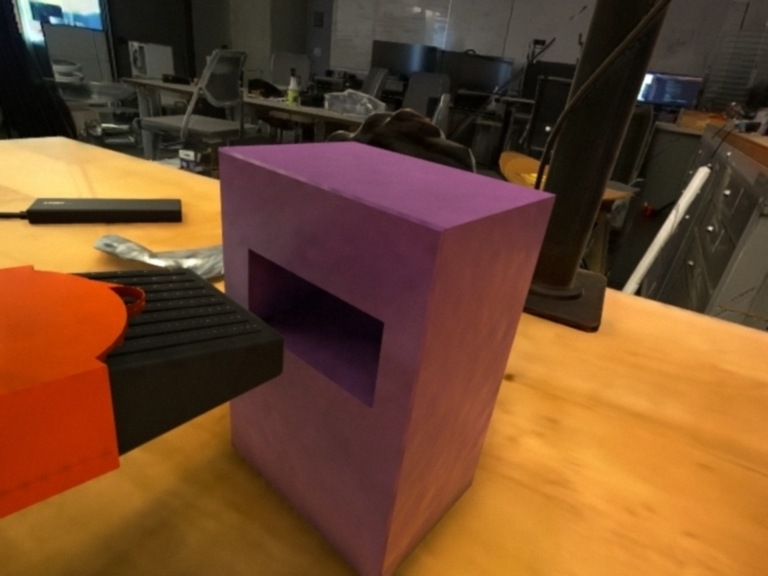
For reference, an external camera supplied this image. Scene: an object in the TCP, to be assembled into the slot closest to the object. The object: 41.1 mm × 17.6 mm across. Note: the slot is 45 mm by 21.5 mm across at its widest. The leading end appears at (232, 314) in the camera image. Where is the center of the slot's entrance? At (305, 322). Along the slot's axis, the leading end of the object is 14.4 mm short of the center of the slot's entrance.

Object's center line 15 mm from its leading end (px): (158, 333)
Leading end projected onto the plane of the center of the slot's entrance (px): (288, 295)
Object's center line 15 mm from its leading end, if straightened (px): (160, 338)
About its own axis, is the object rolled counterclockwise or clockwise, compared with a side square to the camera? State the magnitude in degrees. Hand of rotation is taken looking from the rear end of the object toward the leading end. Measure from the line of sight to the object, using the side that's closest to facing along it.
30° clockwise
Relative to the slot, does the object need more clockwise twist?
Yes.
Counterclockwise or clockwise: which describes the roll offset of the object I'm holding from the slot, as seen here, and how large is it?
Counterclockwise, 2°.
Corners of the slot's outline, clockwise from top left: (247, 247), (384, 322), (372, 409), (248, 322)
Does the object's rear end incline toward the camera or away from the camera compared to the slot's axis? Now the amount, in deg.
1° away
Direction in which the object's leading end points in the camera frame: [0.69, -0.19, 0.70]
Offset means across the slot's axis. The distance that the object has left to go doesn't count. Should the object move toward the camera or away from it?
toward
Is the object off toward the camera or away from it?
away
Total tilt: 5°
